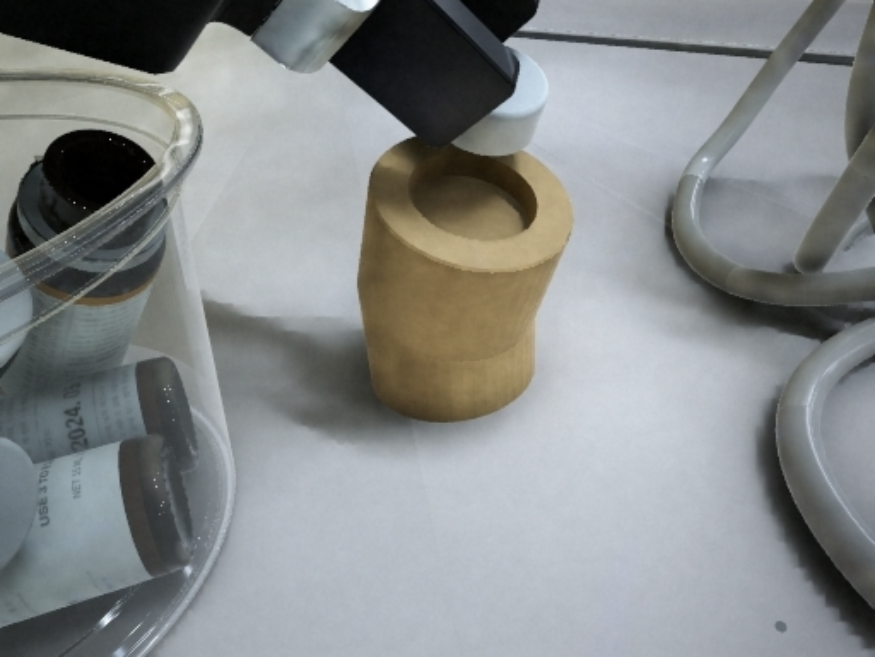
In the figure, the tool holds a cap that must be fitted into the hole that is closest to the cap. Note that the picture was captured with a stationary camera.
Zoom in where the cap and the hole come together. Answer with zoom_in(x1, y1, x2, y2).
zoom_in(330, 0, 630, 300)
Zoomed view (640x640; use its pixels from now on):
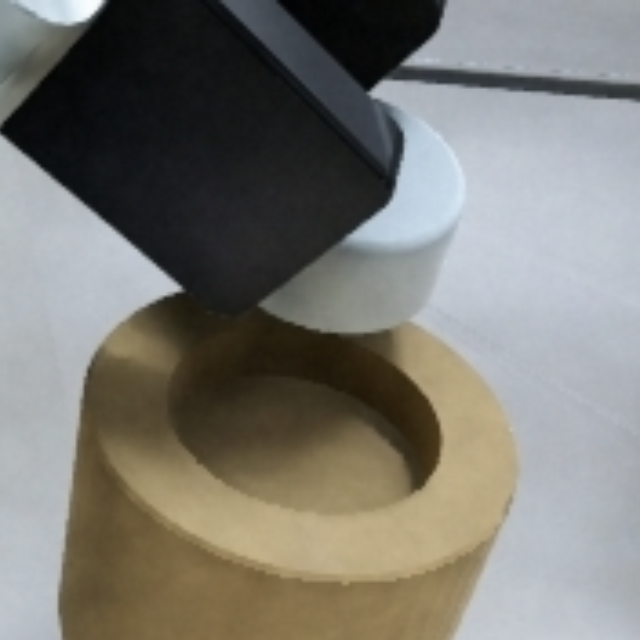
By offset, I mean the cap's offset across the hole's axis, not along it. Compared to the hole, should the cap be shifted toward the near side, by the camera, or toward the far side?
Toward the near side, 14 mm.
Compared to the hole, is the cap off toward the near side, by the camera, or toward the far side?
Toward the far side, 14 mm.
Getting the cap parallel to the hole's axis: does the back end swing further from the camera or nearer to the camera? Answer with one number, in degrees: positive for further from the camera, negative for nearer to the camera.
6.6
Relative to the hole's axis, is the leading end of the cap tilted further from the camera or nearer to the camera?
further
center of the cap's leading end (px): (326, 251)
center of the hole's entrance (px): (305, 415)
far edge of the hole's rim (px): (326, 333)
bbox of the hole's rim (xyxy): [166, 326, 441, 514]
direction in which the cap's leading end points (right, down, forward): [-0.16, 0.53, 0.83]
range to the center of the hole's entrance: 14.1 cm
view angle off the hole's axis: 51.5 deg
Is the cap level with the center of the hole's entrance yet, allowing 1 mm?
no
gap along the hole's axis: 8 mm
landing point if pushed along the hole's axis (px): (308, 321)
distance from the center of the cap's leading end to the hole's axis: 14 mm
